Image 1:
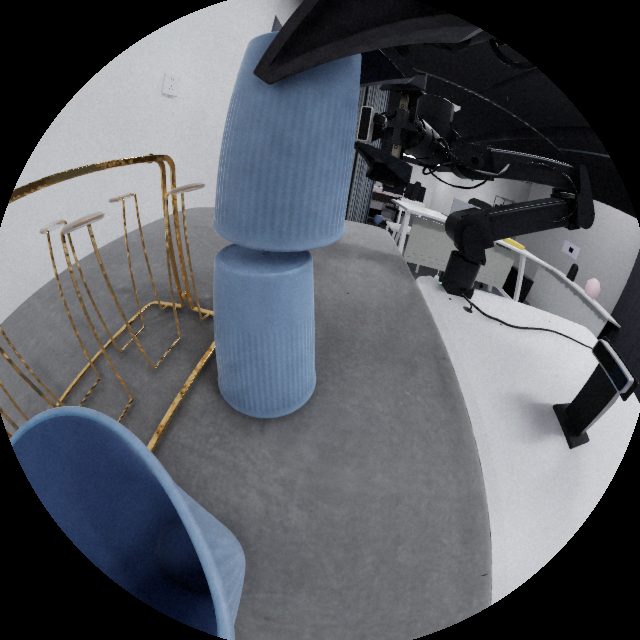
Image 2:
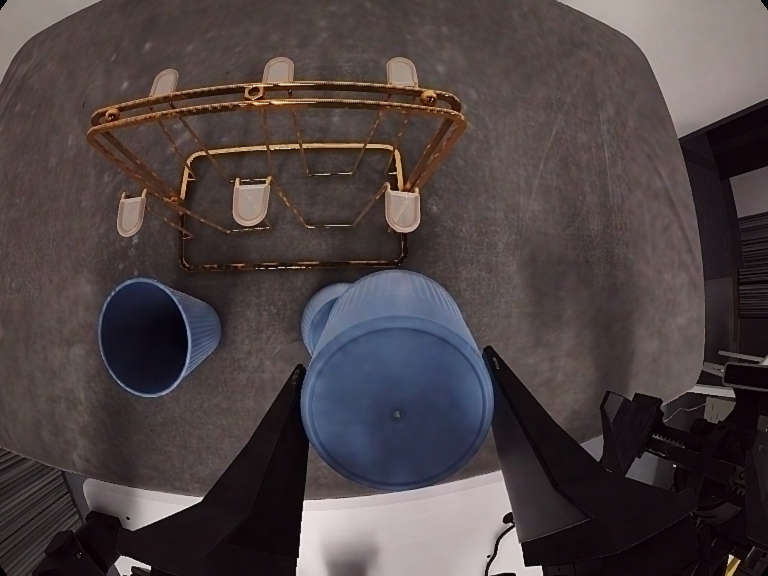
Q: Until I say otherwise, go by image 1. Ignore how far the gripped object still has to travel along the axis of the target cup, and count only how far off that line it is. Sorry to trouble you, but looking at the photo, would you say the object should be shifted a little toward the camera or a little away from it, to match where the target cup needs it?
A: toward
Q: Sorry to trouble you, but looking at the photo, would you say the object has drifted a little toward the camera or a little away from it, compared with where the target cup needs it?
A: away
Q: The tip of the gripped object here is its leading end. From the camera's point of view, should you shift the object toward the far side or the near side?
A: The near side
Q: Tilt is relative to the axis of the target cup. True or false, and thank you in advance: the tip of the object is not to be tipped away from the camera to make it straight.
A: True
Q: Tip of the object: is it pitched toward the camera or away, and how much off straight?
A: Away, 12°
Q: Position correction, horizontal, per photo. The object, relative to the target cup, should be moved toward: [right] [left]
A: Left
